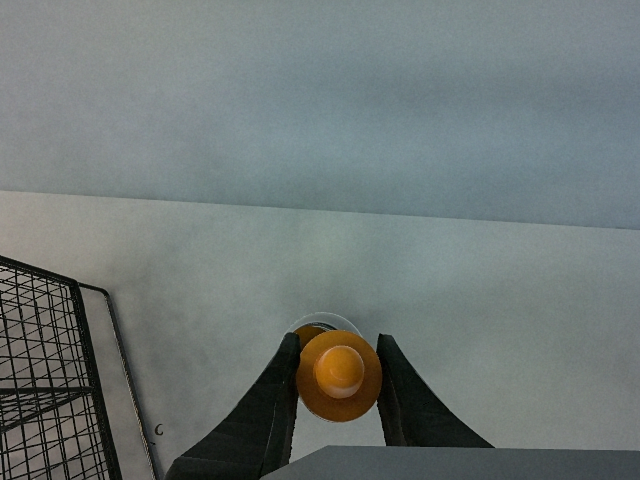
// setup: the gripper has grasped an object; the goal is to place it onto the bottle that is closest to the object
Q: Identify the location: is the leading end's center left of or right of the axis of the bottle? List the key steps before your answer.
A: Leading end at (336, 377), bottle at (309, 356)
Gap along the axis ≈ 8.1 mm
Pushed straight on, it lands at (337, 376)
Its miss has a component of 28.0 px right
Scale that way ≈ 2.38 px/mm
Offset = 28.0 / 2.38 = 11.8 mm
Answer: Right

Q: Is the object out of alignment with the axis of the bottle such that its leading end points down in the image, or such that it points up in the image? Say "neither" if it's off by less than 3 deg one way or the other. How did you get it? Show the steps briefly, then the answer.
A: Leading end at (336, 377)
30 mm back along its center line: (341, 371)
If it were straight, that would be at (333, 381)
The difference has a component of 9.9 px up in the image
At about 3.42 px/mm, that's 9.9 / 3.42 = 2.9 mm
Its back end leans asin(2.9 / 30) = 6° that way, so its leading end points down in the image
Answer: Down

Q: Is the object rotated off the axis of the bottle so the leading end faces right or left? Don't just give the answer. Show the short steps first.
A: Leading end at (336, 377)
30 mm back along its center line: (341, 371)
If it were straight, that would be at (333, 381)
The difference has a component of 8.2 px right
At about 3.19 px/mm, that's 8.2 / 3.19 = 2.6 mm
Its back end leans asin(2.6 / 30) = 5° that way, so its leading end points left
Answer: Left

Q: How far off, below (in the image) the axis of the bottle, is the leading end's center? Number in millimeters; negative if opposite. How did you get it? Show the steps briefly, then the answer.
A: Leading end at (336, 377), bottle at (309, 356)
Gap along the axis ≈ 8.1 mm
Pushed straight on, it lands at (337, 376)
Its miss has a component of 19.9 px down in the image
Scale that way ≈ 2.54 px/mm
Offset = 19.9 / 2.54 = 7.8 mm
Answer: 7.8
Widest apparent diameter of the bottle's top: 63 px
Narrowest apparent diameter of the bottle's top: 59 px
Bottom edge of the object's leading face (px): (337, 423)
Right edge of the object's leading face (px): (377, 377)
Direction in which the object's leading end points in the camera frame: [0.00, 0.42, 0.91]
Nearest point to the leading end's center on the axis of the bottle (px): (307, 356)
